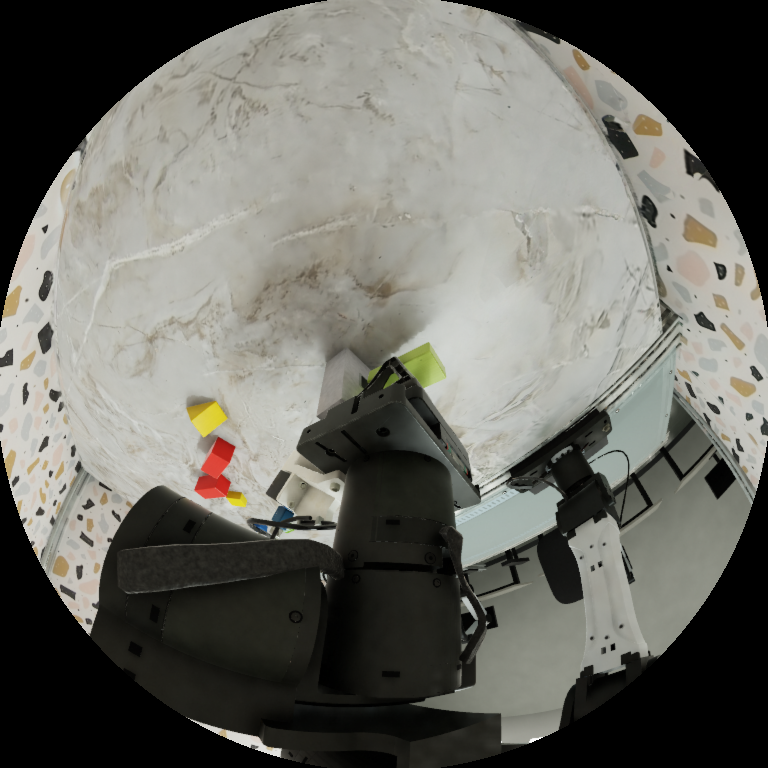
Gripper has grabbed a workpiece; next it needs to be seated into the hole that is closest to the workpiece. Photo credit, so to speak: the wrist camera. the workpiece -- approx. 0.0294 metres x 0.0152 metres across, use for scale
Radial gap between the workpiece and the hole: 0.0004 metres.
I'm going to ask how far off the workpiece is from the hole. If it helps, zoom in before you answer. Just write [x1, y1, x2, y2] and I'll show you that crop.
[320, 300, 460, 440]
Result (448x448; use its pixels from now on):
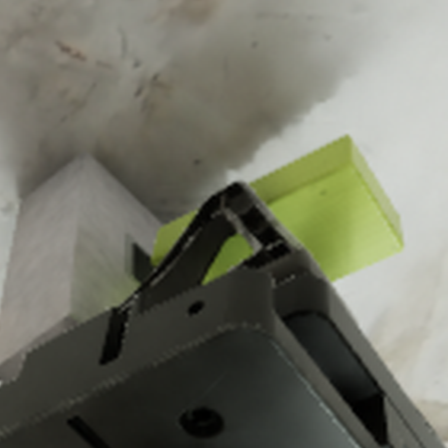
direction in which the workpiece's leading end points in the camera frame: [-0.83, 0.39, 0.40]
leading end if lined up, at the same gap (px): (183, 282)
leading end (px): (183, 282)

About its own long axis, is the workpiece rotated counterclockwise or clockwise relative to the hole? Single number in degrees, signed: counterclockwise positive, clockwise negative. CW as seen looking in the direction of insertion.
-5.0
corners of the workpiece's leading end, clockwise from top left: (156, 227), (216, 301), (211, 337), (147, 261)

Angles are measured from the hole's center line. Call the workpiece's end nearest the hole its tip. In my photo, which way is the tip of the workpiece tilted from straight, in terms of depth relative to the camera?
Away from the camera
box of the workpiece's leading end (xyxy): [147, 227, 216, 337]
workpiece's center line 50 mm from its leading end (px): (349, 204)
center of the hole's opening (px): (169, 291)

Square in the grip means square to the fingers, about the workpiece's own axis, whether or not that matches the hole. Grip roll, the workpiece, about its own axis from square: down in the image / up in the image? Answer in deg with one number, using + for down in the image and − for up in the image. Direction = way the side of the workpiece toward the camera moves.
+0.2

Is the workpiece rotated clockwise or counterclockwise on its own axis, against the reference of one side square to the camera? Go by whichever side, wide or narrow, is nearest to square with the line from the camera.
counterclockwise
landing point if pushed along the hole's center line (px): (170, 292)
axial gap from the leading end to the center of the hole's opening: 5 mm

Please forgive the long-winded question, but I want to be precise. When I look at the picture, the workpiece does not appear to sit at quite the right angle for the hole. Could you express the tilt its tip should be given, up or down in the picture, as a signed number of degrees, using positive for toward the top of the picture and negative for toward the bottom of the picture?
-8.3°

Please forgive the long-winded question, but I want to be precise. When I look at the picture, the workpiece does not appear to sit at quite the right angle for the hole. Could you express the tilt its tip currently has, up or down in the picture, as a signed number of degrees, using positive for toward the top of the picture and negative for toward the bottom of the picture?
+8.3°

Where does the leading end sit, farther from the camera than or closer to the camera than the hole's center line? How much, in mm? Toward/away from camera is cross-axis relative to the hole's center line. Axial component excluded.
Can't tell exactly from this view: probably between 4 mm closer and 6 mm farther. I'd look again from closer, or from another side.
